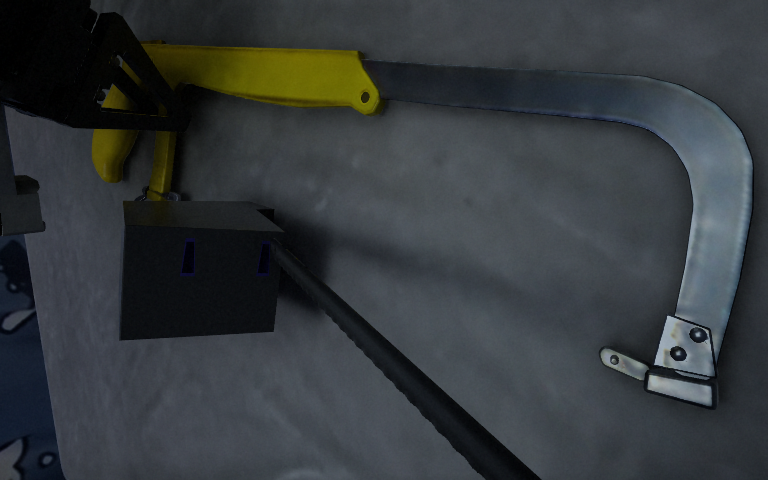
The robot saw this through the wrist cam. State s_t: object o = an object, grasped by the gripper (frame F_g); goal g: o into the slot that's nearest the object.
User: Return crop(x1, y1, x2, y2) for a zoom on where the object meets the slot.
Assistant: crop(220, 180, 320, 280)
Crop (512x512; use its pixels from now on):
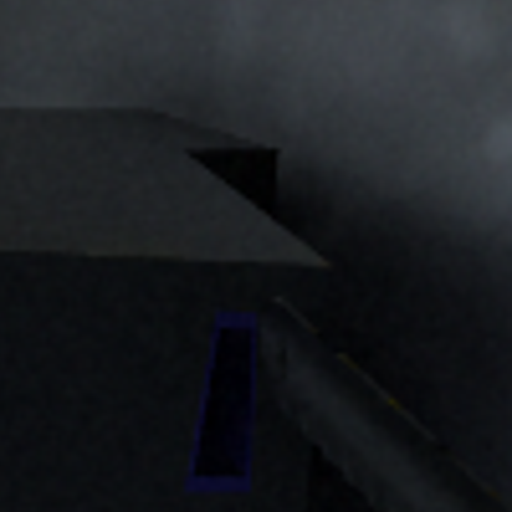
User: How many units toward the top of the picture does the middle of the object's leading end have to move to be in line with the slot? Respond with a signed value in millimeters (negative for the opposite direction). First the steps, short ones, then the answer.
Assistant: Leading end at (265, 338), slot at (232, 403)
Gap along the axis ≈ 3.3 mm
Pushed straight in, it lands at (255, 329)
Its miss has a component of 69.9 px toward the top of the picture
Scale that way ≈ 10.22 px/mm
Offset = 69.9 / 10.22 = 6.8 mm
Answer: -6.8
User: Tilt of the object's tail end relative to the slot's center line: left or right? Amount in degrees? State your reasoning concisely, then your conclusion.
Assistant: Leading end at (265, 338)
30 mm back along its center line: (363, 434)
If it were straight, that would be at (364, 430)
The difference has a component of 1.6 px left
At about 11.93 px/mm, that's 1.6 / 11.93 = 0.1 mm
Its tail end leans asin(0.1 / 30) = 0° that way
Answer: 0°
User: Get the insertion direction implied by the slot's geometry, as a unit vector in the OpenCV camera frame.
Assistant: [-0.47, -0.24, 0.85]
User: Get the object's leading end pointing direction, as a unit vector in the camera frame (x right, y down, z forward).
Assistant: [-0.46, -0.25, 0.85]
